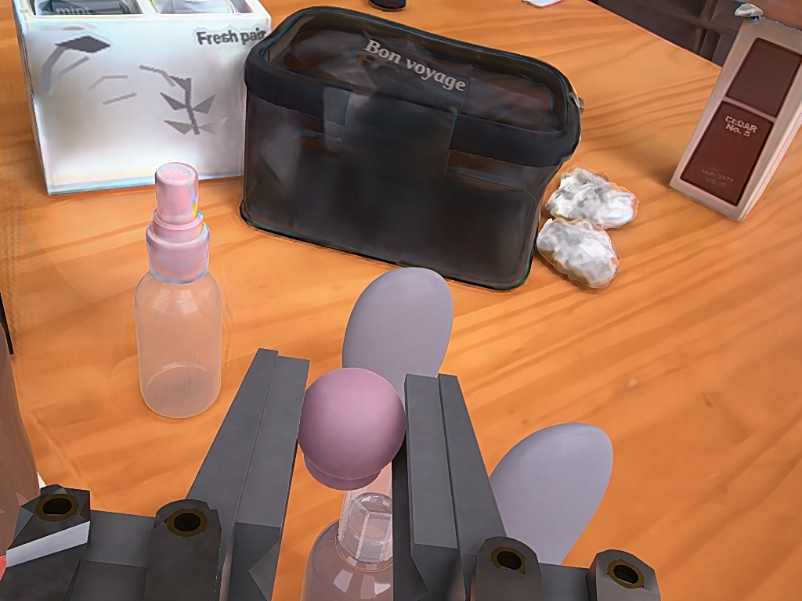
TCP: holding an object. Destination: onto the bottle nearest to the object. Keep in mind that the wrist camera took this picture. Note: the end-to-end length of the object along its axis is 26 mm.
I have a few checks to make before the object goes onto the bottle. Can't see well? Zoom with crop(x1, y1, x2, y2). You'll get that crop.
crop(210, 310, 490, 590)
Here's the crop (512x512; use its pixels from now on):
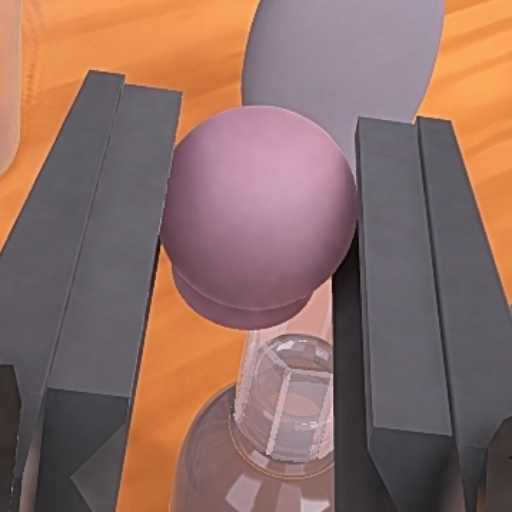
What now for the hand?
Shift the object 11 mm right and 4 mm to the far side. Then slide it straight on.
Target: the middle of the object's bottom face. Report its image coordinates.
[244, 269]
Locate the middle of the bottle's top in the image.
[313, 325]
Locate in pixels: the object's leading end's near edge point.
[229, 329]
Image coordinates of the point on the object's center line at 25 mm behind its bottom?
[270, 142]
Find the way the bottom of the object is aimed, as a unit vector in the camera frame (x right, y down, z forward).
[-0.17, 0.74, 0.65]
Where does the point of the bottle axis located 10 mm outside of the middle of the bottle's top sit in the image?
[324, 281]
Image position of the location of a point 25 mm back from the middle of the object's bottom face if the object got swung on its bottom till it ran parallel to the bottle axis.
[268, 140]
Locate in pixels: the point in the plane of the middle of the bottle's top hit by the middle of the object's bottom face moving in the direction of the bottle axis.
[232, 330]
